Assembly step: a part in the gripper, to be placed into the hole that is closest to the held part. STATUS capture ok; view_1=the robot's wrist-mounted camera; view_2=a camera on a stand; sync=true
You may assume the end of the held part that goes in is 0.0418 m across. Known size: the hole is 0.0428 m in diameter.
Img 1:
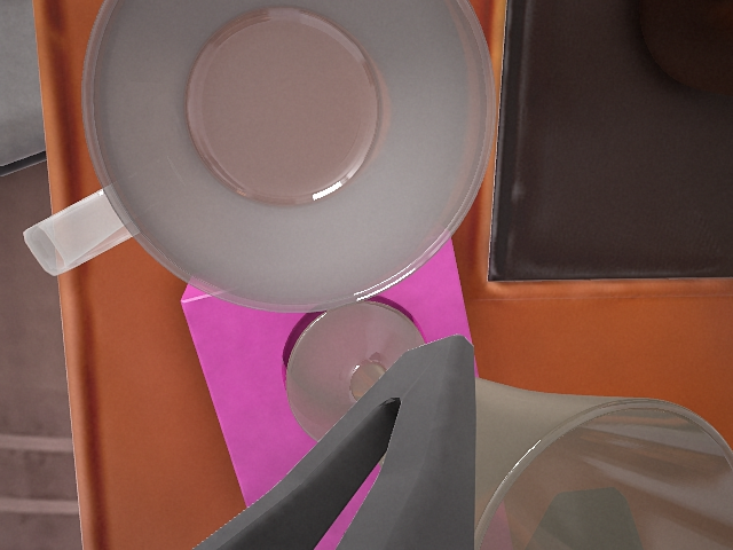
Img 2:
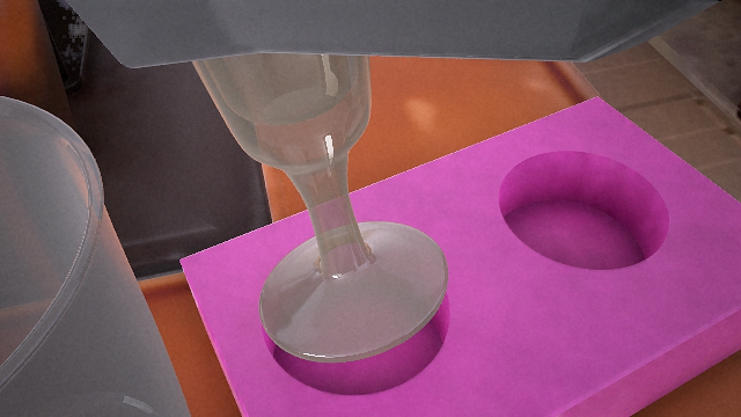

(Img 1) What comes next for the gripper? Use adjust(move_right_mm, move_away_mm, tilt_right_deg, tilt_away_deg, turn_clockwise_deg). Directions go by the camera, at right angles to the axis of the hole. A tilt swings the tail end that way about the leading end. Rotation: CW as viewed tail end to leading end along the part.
adjust(0.3, 0.2, -15, 4, 0)
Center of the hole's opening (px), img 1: x=356, y=364
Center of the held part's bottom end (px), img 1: x=358, y=375
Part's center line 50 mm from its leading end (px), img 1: x=441, y=430
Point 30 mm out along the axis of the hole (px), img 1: x=371, y=410
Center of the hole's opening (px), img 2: x=355, y=308
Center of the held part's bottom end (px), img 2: x=353, y=288
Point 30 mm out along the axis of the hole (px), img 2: x=349, y=218
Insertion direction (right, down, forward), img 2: [0.02, 0.69, 0.72]
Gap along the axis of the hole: 8 mm
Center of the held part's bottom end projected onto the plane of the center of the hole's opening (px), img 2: x=355, y=309
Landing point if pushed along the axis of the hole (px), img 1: x=355, y=364
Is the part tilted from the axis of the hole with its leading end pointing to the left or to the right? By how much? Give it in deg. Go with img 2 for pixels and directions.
Right, 11 degrees
